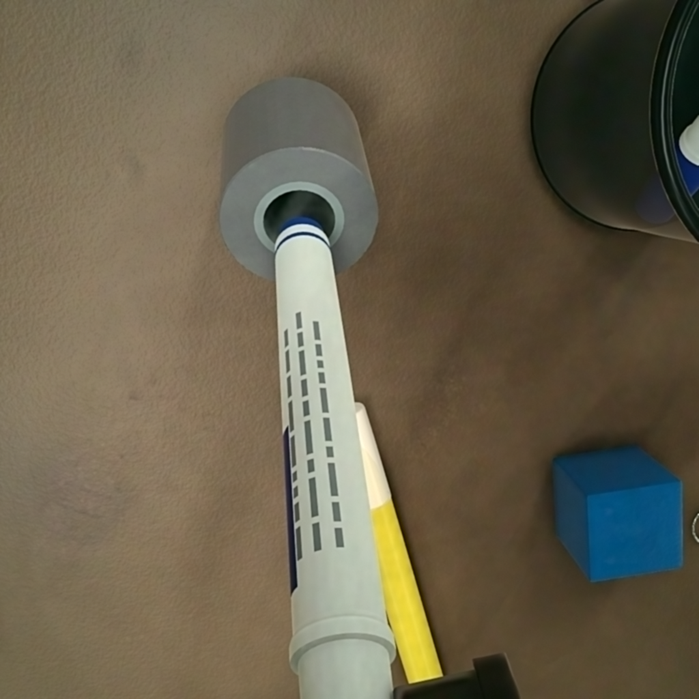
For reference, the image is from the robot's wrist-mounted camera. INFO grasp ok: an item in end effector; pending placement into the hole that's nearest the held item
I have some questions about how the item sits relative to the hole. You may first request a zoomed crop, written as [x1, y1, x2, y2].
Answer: [180, 150, 380, 350]
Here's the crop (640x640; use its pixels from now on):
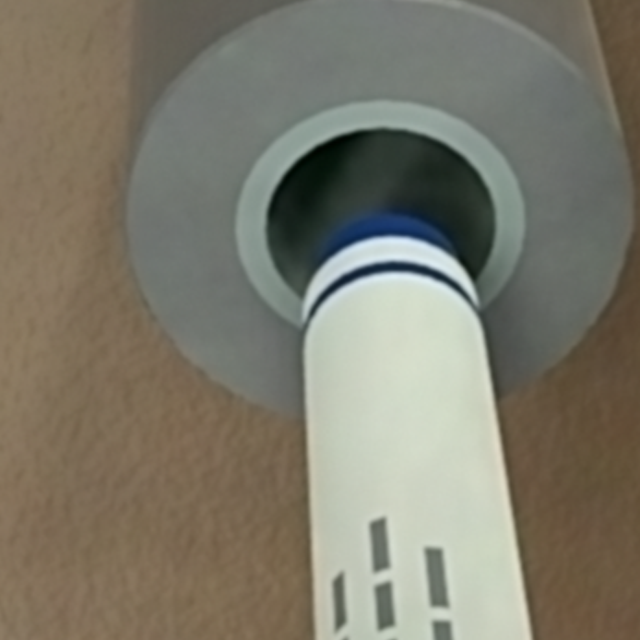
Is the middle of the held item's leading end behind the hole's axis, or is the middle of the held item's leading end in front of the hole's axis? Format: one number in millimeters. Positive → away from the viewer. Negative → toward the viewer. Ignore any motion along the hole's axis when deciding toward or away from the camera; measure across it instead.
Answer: 3
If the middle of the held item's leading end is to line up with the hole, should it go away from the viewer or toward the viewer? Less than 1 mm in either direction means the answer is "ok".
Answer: Toward
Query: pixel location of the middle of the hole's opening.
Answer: (381, 229)
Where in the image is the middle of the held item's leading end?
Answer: (386, 274)
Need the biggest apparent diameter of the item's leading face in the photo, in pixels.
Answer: 147 px
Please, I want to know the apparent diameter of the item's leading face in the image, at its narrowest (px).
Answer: 123 px
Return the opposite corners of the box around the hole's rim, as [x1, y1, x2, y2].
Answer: [265, 128, 496, 324]
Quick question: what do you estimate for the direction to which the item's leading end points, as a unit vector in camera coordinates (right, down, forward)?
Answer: [-0.10, -0.67, 0.74]
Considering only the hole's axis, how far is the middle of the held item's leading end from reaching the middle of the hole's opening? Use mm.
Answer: 3 mm
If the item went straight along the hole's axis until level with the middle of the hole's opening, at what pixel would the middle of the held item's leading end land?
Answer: (385, 256)
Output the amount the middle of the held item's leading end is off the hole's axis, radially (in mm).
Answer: 3 mm
